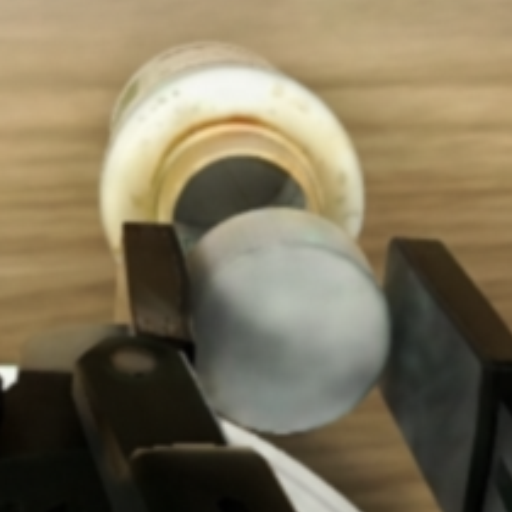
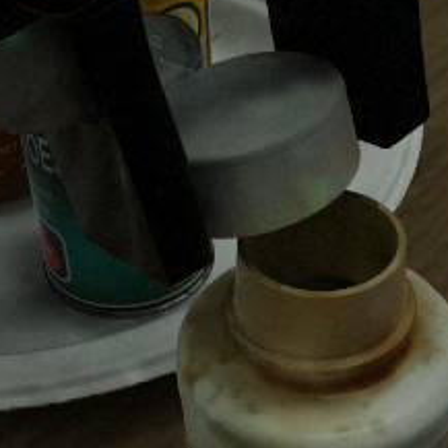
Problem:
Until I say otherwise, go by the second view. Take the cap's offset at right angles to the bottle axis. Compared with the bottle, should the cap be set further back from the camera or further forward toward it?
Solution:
Further forward

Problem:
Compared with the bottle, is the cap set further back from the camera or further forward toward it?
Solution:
Further back

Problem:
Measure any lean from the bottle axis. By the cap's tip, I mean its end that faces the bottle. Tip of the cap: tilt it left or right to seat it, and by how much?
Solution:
Left by 11°

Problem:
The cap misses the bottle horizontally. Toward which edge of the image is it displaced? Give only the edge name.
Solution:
left

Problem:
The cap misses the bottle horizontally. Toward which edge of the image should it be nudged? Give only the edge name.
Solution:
right

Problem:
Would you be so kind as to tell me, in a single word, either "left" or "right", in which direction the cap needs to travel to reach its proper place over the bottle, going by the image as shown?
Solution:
right

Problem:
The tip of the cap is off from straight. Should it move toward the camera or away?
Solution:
away

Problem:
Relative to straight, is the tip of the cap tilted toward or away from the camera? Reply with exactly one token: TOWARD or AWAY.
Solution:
TOWARD

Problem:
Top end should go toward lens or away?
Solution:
toward
